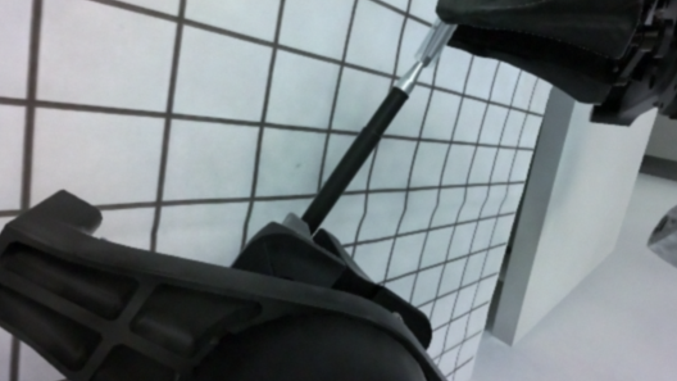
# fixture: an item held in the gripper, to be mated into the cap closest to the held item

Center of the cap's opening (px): (424, 60)
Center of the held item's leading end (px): (421, 63)
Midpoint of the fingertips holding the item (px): (295, 241)
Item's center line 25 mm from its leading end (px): (388, 110)
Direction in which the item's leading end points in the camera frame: [0.57, -0.82, 0.00]
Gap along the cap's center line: 2.8 mm
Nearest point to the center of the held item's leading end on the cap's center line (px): (421, 65)
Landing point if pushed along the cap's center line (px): (424, 57)

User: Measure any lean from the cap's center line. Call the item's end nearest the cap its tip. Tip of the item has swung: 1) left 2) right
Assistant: 2

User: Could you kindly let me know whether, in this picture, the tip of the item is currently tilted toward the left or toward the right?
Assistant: The tip is tilted toward the right.

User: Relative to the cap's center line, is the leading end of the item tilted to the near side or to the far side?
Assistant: Near side

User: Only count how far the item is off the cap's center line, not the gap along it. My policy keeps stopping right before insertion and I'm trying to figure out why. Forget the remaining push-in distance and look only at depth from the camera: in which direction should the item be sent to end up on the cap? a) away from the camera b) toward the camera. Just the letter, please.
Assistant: a

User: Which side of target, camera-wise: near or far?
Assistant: Near.
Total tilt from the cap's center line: 11.5°
